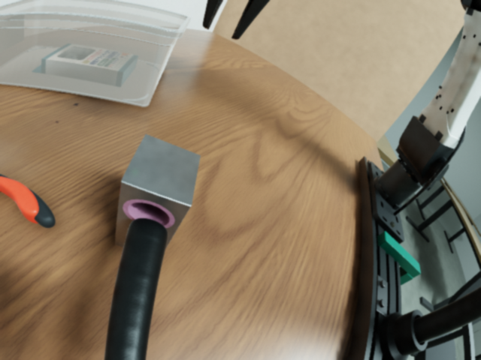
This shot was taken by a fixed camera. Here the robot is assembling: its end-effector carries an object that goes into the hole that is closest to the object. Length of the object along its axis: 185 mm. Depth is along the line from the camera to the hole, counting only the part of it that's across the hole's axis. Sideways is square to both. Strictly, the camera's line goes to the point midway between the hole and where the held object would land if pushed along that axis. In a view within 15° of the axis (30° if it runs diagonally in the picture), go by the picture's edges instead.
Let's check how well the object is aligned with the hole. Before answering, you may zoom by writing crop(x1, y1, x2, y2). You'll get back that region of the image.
crop(40, 170, 230, 360)
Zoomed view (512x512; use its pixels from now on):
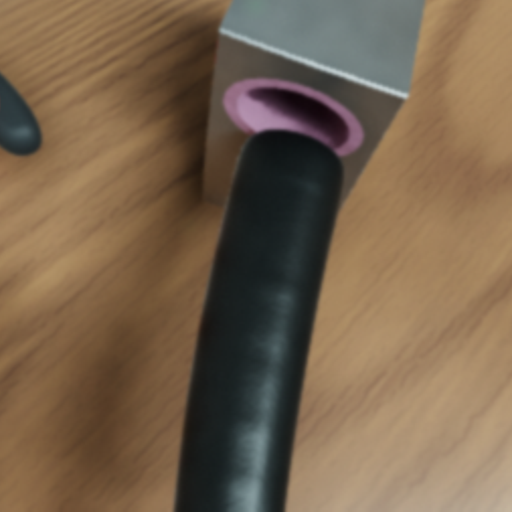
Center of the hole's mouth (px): x=292, y=121
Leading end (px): x=297, y=147
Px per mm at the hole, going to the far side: 3.0
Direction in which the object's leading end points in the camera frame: [-0.02, -0.69, 0.72]
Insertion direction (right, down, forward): [-0.02, -0.71, 0.71]
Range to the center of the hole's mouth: 10.8 cm
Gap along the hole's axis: 0.3 cm
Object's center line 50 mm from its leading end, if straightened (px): x=240, y=428
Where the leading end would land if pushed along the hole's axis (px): x=301, y=133
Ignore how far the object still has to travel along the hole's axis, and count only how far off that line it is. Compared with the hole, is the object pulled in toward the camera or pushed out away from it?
Pushed out
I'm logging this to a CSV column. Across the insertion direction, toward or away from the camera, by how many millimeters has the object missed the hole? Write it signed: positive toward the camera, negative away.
-3
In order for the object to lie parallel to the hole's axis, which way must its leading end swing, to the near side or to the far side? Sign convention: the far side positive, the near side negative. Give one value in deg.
-1
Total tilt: 1°
